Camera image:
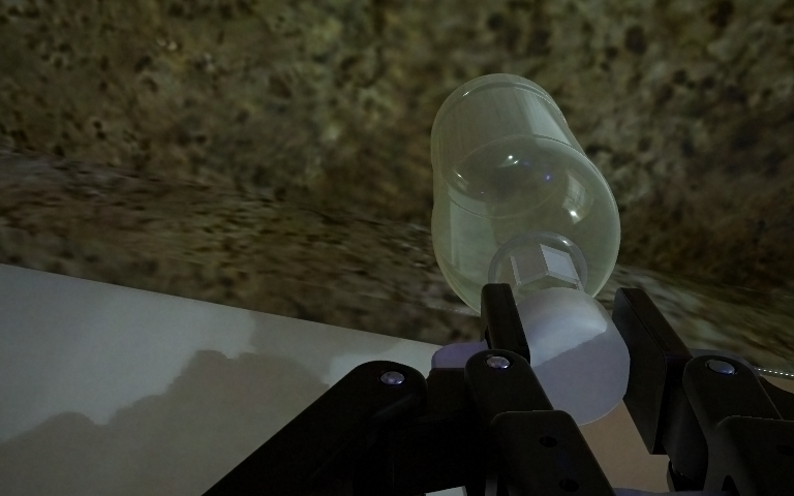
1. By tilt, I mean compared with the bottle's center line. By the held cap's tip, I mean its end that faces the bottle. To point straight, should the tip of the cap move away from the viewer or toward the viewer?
toward

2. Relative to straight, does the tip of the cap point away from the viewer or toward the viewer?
away

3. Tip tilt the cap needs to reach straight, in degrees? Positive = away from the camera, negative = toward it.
-9°

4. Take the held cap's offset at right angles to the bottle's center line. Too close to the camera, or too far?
Too far.

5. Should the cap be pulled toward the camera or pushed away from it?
pulled

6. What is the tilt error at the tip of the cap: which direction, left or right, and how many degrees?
Left, 2°

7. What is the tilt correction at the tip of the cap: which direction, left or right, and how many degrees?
Right, 2°

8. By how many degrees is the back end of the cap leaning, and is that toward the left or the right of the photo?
2°, toward the right.
